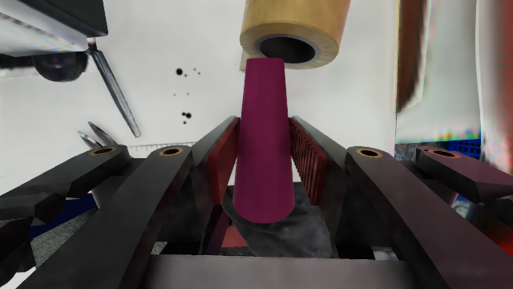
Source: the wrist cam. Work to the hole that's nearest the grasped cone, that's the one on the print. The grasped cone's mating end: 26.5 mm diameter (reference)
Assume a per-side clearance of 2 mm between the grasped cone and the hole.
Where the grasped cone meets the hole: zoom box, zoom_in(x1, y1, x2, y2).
zoom_in(180, 0, 400, 220)
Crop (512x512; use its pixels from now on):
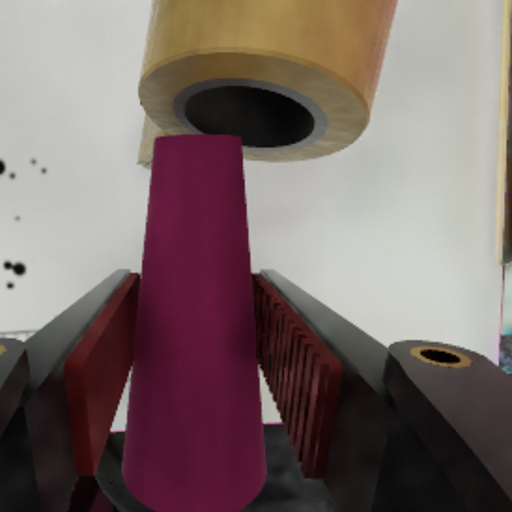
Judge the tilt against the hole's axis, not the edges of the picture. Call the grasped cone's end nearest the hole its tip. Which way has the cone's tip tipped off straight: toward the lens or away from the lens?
Toward the lens, by 16°.
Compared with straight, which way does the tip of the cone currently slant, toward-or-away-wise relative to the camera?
Toward the camera
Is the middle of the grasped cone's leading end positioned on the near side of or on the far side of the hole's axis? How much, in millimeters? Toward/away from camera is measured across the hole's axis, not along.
far side, 3.7 mm
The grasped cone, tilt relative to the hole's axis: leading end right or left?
left
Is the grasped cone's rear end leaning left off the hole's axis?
no
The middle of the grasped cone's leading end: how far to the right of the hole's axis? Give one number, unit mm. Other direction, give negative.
-11.2
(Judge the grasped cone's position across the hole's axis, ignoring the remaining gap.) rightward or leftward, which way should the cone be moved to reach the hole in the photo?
rightward
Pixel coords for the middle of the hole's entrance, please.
x=247, y=121
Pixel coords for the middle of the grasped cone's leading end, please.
x=197, y=138
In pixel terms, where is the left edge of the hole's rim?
x=183, y=110
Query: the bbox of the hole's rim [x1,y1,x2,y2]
[184, 85, 314, 147]
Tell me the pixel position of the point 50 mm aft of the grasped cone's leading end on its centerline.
x=196, y=326
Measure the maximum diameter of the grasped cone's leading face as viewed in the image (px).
89 px
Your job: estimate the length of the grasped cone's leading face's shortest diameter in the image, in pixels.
8 px
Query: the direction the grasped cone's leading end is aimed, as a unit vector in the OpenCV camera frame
[-0.01, -0.92, -0.39]
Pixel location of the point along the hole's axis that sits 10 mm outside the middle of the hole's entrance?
x=239, y=165
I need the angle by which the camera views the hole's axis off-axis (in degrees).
67°
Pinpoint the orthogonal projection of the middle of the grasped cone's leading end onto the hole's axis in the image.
x=243, y=140
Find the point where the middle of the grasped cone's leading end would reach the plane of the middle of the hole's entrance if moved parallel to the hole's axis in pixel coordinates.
x=200, y=120
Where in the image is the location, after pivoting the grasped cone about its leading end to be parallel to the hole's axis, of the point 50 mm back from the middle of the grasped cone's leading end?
x=161, y=335
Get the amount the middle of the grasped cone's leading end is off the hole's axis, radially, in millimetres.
11.8 mm
